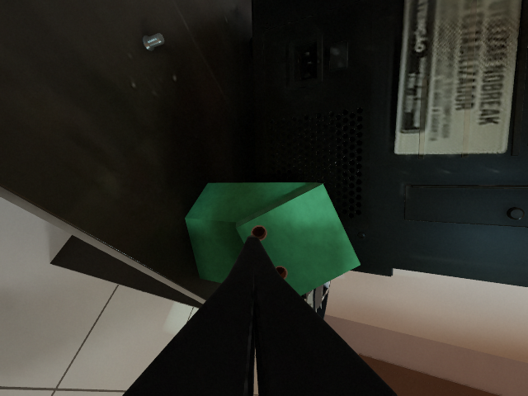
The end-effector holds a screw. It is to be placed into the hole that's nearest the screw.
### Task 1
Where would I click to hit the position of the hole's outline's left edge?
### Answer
(252, 233)
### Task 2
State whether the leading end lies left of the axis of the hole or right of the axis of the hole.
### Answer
Left
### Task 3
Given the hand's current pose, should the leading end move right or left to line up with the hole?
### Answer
Right
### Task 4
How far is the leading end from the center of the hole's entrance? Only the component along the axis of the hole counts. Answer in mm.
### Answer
Unclear from nearly end-on: about 0 to 4 mm. A side view would settle it.
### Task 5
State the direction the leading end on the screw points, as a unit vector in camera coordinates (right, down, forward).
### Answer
[-0.05, -0.40, 0.91]
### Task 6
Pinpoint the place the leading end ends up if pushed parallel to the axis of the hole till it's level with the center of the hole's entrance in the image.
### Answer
(251, 237)
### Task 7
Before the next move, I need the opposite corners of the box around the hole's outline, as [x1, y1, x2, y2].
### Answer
[252, 226, 265, 239]
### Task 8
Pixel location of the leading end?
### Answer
(251, 238)
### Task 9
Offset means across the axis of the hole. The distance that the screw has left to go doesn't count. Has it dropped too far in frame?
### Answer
Yes
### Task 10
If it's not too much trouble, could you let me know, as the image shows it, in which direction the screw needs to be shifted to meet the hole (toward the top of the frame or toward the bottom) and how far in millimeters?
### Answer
Toward the top of the frame, 2.1 mm
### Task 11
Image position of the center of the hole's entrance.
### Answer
(259, 233)
